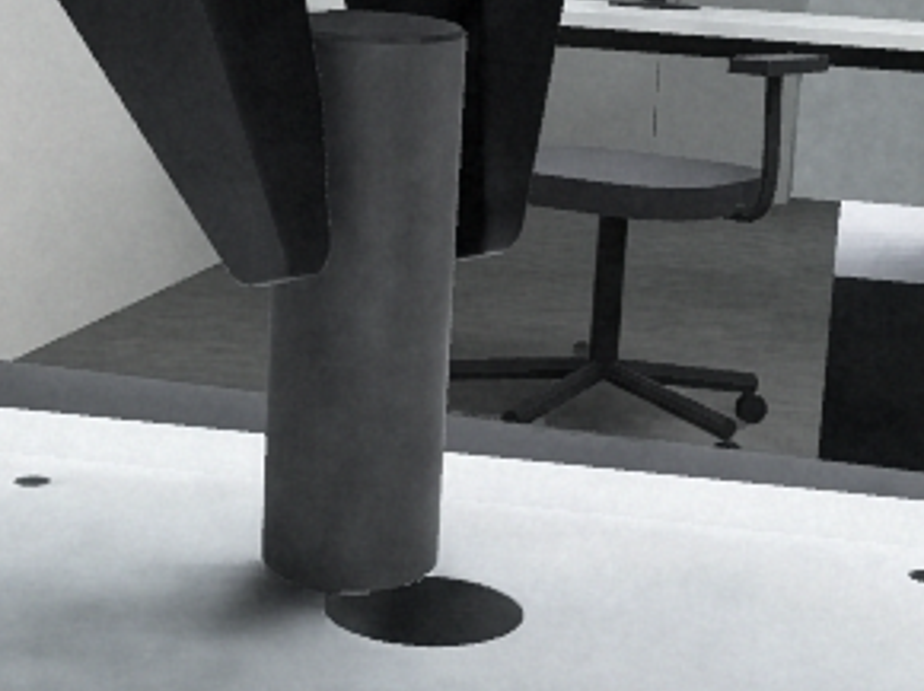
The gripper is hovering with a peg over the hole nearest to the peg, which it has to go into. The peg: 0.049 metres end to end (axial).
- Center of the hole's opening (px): [423, 608]
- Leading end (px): [350, 558]
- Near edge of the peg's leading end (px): [346, 596]
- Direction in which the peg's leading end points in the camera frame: [-0.06, 0.97, 0.23]
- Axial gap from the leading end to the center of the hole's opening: 1.4 mm
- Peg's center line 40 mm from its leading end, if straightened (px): [372, 122]
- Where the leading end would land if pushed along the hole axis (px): [349, 573]

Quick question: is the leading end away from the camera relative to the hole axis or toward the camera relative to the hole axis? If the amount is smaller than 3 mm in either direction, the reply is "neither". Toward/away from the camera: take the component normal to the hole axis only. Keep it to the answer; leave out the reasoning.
Away

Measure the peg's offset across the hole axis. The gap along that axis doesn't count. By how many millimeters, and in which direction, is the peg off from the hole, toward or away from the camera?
8.0 mm away from the camera

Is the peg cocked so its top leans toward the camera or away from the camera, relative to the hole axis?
Toward

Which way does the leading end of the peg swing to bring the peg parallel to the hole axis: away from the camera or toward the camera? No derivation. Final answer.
Toward

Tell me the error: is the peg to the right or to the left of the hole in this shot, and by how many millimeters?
To the left, 6.8 millimeters

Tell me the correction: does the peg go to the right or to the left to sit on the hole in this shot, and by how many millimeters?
To the right, 6.8 millimeters
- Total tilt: 5°
